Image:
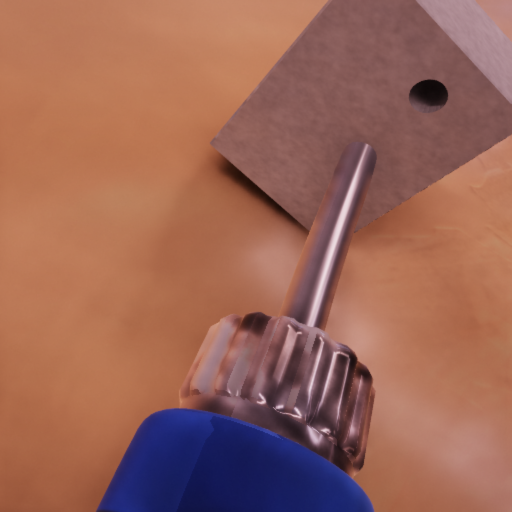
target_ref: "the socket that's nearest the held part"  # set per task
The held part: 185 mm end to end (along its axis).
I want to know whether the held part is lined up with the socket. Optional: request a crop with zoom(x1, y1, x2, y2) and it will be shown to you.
zoom(230, 50, 470, 290)
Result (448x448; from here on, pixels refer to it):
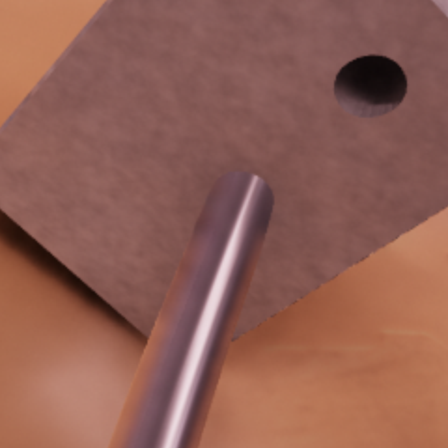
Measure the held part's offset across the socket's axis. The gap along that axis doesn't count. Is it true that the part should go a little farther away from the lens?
No
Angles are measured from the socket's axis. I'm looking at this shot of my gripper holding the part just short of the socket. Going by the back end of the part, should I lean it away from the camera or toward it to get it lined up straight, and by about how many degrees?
Toward the camera, 4°
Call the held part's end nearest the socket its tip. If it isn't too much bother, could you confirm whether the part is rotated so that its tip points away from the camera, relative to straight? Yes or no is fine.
No
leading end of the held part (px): [241, 198]
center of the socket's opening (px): [369, 87]
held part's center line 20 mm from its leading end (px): [204, 312]
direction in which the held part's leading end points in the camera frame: [0.33, -0.74, 0.59]
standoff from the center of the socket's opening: 27 mm
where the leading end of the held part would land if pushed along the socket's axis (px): [287, 93]
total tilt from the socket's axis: 5°
